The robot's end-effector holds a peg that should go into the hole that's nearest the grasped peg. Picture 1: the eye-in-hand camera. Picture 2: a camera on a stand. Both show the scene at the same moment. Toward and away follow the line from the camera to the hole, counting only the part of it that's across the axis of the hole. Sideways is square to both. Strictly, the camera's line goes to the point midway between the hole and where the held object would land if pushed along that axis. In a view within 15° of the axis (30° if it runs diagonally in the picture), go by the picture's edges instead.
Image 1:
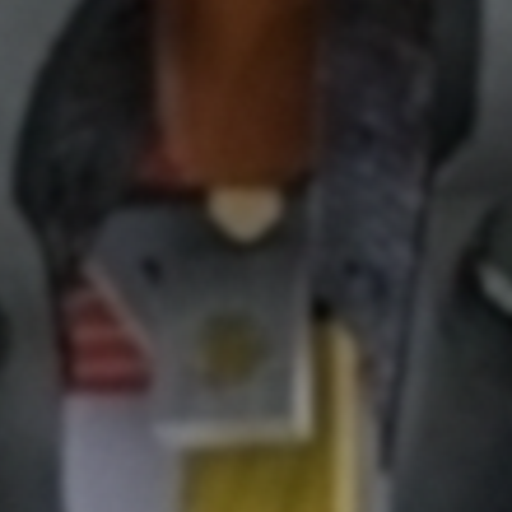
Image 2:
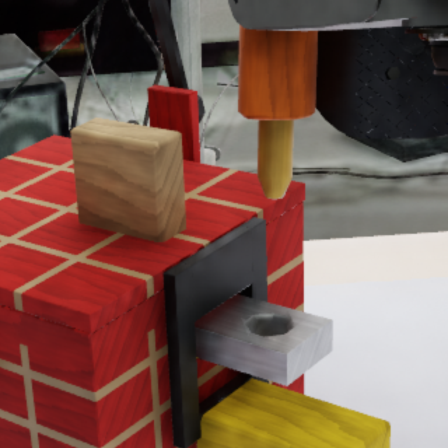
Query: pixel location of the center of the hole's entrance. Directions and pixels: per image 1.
x=224, y=345
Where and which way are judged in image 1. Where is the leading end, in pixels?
x=245, y=224
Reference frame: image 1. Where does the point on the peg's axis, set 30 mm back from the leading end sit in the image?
x=242, y=33
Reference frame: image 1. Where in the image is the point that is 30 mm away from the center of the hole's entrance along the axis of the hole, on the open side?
x=150, y=224
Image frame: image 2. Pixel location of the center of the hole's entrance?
x=269, y=324
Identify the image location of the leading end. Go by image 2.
x=274, y=197
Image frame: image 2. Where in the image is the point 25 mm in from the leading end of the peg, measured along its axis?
x=277, y=61
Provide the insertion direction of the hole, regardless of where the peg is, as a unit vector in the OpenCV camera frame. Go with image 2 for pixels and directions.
[0.11, 0.89, 0.45]
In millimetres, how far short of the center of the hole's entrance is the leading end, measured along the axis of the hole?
22.6 mm
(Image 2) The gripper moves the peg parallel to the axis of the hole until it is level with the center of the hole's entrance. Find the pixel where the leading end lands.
x=276, y=305
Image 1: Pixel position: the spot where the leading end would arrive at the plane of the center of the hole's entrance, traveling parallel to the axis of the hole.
x=290, y=315
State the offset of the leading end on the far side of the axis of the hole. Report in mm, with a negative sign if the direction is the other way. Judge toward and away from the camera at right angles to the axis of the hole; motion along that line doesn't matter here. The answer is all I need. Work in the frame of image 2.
7.8
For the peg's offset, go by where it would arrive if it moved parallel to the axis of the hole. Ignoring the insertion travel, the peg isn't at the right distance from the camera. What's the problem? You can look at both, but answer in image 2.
It's too far from the camera.
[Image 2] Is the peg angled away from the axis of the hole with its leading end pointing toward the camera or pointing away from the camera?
toward
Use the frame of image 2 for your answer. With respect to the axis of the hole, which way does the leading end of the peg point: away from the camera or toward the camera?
toward
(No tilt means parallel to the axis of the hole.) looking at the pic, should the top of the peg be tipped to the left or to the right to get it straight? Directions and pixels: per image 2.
left
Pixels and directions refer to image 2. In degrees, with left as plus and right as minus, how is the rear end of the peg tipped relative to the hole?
-2°
